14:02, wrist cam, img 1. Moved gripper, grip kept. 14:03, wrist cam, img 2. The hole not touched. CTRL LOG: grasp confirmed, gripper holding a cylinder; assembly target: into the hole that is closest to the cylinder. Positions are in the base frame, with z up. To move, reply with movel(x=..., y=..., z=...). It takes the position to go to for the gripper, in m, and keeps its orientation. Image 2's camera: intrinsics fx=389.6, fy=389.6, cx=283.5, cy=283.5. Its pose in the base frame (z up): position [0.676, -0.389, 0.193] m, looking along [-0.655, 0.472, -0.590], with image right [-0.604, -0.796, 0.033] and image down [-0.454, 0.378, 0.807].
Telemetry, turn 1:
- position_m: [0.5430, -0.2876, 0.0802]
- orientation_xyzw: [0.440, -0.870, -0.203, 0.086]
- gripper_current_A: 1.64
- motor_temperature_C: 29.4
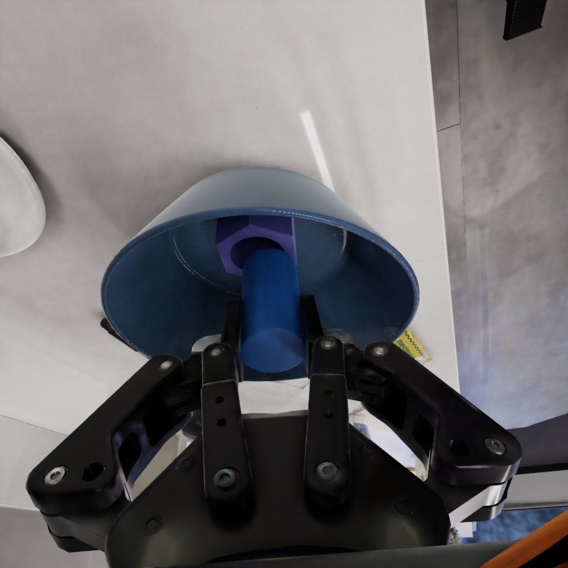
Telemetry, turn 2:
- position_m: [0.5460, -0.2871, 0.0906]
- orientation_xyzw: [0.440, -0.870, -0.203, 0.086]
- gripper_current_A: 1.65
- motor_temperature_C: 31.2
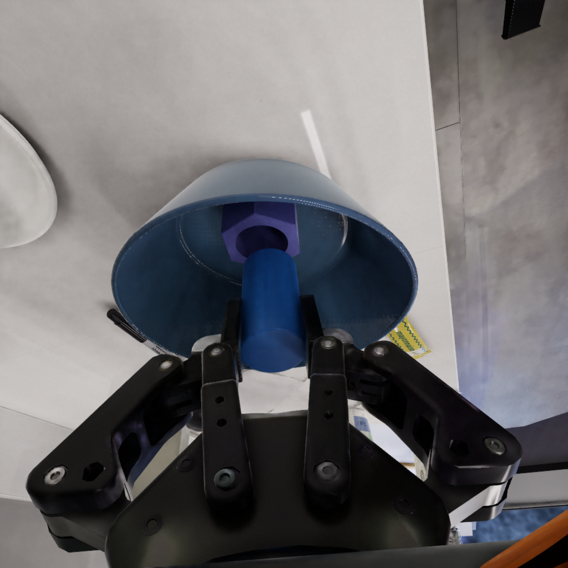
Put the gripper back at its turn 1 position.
movel(x=0.5430, y=-0.2876, z=0.0802)

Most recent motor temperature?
31.2 C
